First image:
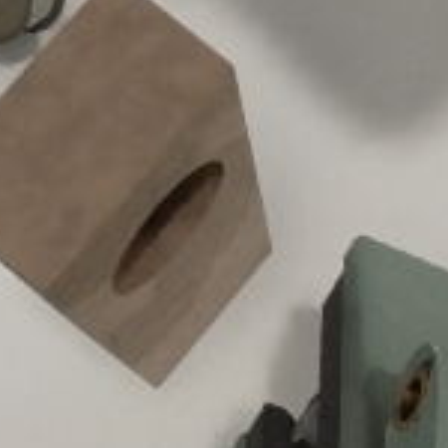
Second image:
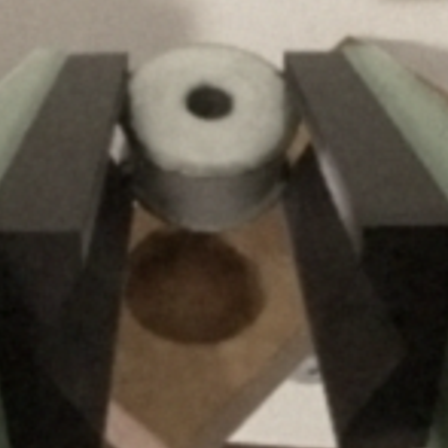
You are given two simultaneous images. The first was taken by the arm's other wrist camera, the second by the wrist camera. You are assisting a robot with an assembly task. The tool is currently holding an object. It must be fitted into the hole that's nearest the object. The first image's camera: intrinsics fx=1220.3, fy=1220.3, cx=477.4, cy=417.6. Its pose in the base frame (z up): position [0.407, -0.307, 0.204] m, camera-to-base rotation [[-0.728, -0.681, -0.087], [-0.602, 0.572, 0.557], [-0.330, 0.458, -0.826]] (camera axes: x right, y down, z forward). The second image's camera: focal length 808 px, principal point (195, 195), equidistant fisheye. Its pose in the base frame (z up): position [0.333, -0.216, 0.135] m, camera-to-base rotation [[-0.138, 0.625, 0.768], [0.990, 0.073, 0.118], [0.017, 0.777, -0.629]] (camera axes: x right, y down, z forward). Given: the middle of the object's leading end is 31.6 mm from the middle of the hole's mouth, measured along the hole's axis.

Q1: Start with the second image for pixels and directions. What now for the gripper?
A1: Shift the object 3 mm away from the viewer. Then slide it straight in.
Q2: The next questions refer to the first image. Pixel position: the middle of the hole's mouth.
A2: (169, 229)
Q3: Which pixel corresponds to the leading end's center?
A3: (335, 376)
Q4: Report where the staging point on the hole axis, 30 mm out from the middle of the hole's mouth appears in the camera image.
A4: (336, 359)
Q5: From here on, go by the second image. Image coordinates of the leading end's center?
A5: (205, 164)
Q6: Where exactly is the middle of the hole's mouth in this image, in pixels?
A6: (195, 280)
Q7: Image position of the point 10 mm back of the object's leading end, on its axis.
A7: (208, 111)
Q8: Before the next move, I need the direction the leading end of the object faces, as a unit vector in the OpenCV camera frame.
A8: [-0.03, 0.61, 0.79]
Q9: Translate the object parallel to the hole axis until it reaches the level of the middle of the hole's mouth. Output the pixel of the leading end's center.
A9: (196, 295)
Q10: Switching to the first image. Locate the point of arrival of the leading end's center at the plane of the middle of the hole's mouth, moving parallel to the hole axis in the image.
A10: (157, 236)
